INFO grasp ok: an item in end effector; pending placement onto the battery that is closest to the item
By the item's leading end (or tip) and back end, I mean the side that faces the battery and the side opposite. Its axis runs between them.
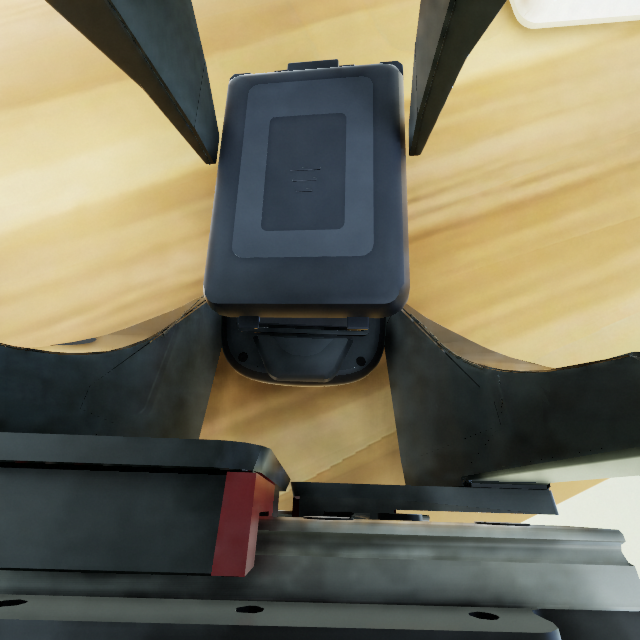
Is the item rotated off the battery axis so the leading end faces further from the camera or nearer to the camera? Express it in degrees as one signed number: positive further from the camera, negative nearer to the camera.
-1
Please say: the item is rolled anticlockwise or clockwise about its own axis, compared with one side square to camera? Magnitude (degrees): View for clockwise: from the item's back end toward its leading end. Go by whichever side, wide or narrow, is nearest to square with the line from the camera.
clockwise, 14°
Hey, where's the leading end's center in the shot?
x=309, y=188
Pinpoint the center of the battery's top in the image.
x=307, y=243
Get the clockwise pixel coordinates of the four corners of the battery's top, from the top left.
x=256, y=166, x=365, y=173, x=364, y=329, x=242, y=324
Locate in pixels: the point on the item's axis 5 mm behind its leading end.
x=306, y=178
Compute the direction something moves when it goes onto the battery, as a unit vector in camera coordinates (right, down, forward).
[-0.04, 0.22, 0.98]
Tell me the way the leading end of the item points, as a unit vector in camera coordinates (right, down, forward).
[0.11, 0.24, 0.97]
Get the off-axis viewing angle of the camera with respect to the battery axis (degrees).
26°
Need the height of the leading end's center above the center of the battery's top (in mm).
39.4 mm
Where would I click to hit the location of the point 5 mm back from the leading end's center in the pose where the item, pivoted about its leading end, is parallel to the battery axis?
x=309, y=178
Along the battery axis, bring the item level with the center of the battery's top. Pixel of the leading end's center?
x=308, y=244
